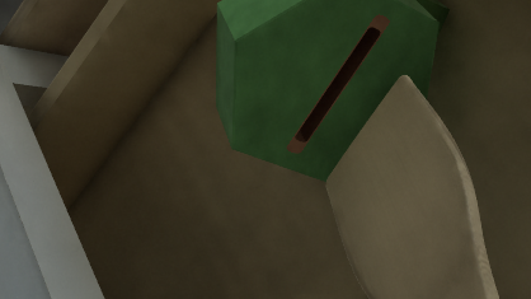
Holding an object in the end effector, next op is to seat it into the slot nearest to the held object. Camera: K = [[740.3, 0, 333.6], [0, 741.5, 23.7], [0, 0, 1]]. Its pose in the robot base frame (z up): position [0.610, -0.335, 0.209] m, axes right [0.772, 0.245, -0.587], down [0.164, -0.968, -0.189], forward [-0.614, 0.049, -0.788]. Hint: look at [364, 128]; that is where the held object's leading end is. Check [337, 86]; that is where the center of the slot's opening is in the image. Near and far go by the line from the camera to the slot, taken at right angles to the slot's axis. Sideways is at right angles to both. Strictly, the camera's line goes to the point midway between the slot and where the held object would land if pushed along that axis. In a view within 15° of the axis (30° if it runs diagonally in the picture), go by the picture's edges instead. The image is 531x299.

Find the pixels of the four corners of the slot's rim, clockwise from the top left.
[370, 25], [382, 31], [305, 143], [293, 138]
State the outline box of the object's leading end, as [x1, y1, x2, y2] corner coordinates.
[325, 75, 404, 179]
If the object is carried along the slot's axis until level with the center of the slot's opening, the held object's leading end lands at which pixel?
[339, 91]
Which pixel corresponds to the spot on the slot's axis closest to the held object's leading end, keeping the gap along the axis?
[361, 123]
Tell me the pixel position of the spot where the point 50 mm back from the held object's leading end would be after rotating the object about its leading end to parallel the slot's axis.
[414, 205]
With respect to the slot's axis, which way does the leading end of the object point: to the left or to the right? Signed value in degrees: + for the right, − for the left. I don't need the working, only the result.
4
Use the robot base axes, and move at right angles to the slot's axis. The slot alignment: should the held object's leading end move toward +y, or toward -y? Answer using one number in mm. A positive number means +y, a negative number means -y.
2
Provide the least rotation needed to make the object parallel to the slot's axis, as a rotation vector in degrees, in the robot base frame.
[3, 7, 0]
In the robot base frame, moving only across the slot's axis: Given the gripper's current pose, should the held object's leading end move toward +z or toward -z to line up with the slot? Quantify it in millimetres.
+z, 3 mm
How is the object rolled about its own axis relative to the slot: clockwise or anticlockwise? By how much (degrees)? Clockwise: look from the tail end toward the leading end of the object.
0°
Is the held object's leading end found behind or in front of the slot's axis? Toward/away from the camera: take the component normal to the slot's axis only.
Behind
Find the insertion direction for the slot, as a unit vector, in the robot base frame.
[-0.84, 0.39, -0.38]
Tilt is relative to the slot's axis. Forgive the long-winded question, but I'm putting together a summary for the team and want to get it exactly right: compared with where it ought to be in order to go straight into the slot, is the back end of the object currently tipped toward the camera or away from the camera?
Toward
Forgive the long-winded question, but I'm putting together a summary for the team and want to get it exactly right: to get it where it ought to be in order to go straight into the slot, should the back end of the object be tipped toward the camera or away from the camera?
Away
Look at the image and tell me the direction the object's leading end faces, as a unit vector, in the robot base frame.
[-0.78, 0.36, -0.51]
